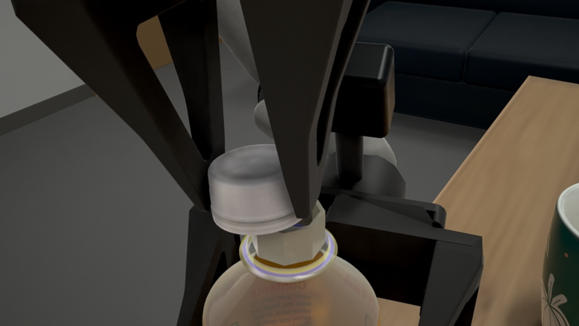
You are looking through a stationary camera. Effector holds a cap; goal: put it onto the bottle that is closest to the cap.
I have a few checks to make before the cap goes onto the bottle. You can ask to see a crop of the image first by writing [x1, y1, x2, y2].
[150, 100, 360, 310]
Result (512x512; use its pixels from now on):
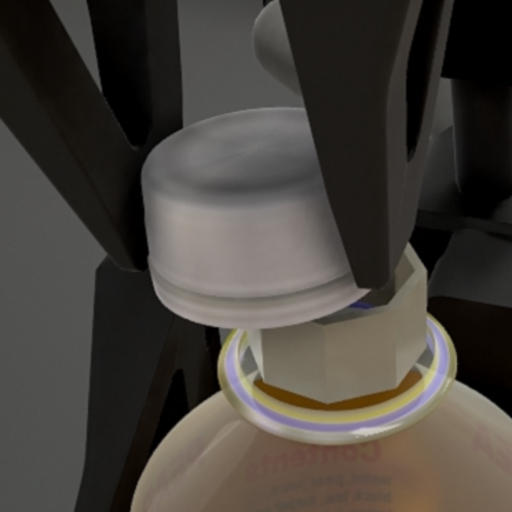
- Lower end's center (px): [271, 264]
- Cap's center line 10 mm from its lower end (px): [261, 194]
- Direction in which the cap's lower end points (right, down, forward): [0.09, 0.90, 0.42]
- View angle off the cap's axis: 61 degrees
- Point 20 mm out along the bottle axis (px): [328, 132]
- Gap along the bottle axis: 0.0027 m
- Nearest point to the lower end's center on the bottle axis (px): [333, 250]
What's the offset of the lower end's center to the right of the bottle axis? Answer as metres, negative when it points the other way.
-0.0080
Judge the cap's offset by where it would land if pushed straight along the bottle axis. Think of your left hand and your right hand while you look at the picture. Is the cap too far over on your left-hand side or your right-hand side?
It's too far over on the left-hand side.
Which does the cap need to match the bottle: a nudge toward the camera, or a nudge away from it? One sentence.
It needs a nudge away from the camera.
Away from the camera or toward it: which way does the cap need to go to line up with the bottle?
away
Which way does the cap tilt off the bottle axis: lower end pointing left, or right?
Right
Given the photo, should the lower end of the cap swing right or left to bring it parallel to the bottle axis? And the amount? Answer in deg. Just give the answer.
3 degrees left
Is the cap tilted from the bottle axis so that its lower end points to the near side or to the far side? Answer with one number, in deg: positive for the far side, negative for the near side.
-6
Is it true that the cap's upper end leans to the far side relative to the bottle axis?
Yes
